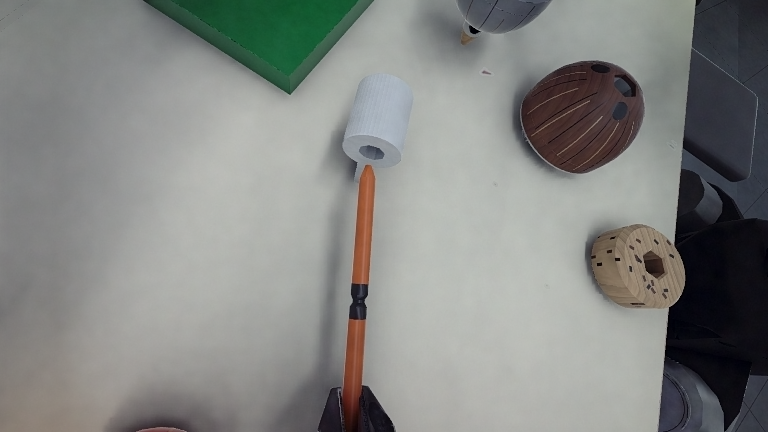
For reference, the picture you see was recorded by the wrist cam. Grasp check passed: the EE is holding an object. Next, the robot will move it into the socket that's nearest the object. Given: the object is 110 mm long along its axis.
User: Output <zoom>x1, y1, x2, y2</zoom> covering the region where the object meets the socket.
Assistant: <zoom>280, 110, 440, 270</zoom>
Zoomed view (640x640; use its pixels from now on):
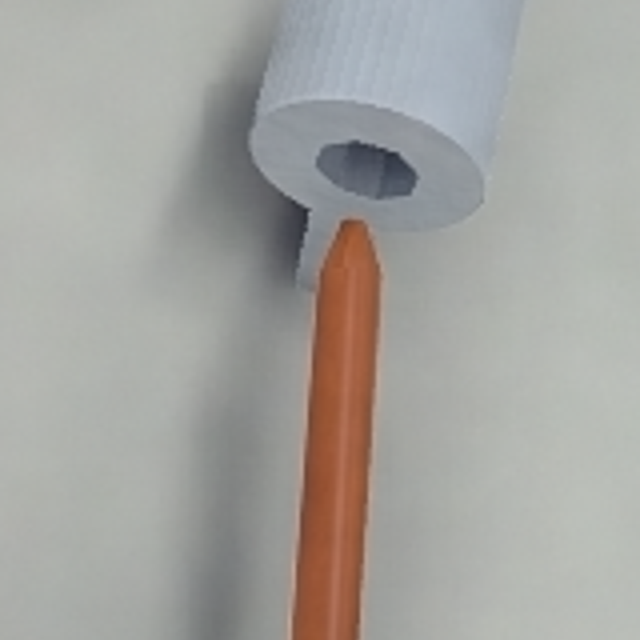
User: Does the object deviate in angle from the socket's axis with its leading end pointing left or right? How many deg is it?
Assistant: Left, 9 degrees
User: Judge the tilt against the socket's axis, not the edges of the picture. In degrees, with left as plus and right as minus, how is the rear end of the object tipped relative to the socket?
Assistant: -9°
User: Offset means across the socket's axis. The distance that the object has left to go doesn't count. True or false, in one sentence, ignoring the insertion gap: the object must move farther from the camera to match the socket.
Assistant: True, it must move farther from the camera.
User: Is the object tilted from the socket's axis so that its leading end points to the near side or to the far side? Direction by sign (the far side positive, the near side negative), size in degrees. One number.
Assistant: -6
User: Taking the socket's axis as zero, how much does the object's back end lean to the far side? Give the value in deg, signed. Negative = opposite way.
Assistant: 6
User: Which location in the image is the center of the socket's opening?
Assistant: (367, 171)
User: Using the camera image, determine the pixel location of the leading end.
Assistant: (353, 222)
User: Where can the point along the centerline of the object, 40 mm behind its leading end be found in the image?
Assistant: (325, 606)
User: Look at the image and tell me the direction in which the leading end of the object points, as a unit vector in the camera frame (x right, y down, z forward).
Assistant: [0.06, -0.98, 0.20]
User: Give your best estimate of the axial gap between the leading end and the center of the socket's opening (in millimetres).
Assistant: 9.9 mm
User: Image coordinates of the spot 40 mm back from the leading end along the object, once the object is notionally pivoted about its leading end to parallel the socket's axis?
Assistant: (264, 592)
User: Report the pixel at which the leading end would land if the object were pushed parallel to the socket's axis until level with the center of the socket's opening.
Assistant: (373, 142)
